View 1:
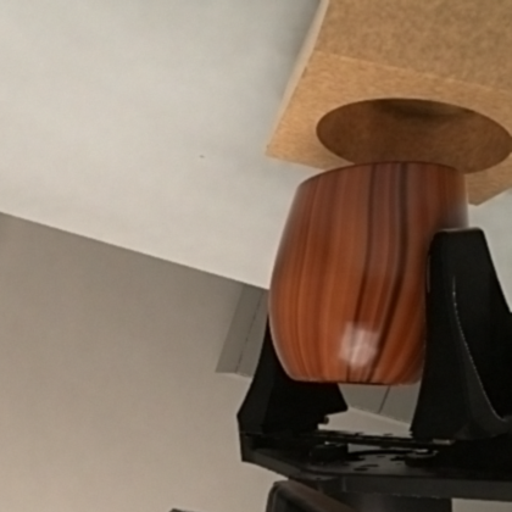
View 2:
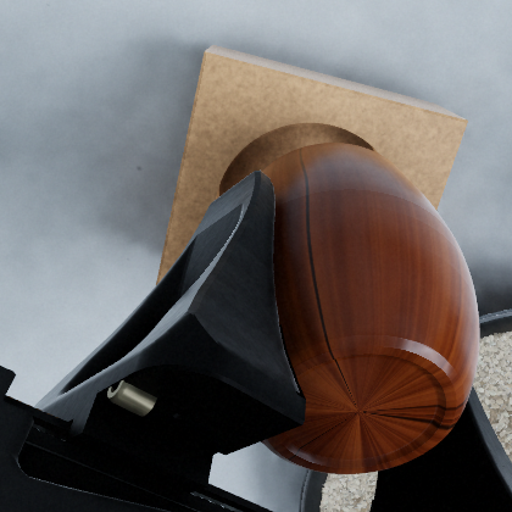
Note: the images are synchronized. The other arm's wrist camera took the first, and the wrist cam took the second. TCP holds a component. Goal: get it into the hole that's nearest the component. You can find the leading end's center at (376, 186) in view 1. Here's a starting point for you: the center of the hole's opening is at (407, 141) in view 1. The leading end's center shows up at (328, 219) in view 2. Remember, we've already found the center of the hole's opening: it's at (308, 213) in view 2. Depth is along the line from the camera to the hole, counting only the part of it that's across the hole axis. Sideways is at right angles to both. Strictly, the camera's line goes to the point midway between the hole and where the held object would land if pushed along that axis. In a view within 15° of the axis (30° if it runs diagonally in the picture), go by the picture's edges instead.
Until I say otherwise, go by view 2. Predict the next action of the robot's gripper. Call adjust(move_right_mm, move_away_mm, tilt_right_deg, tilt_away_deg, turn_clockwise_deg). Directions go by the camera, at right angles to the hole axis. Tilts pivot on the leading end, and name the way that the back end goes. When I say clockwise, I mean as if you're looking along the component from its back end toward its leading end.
adjust(-6.9, 3.6, 6, -11, 0)
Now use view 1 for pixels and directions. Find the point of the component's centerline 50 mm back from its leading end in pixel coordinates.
(360, 308)
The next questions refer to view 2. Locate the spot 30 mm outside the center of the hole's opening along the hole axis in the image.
(316, 243)
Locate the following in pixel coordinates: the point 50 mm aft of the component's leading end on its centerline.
(344, 317)
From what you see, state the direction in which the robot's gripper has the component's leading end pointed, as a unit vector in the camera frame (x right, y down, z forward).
[-0.06, -0.50, 0.87]
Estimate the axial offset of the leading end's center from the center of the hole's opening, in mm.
21 mm
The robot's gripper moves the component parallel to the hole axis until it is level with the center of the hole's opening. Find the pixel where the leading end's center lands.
(321, 200)
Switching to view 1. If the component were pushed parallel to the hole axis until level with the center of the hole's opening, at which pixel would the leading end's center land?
(395, 134)
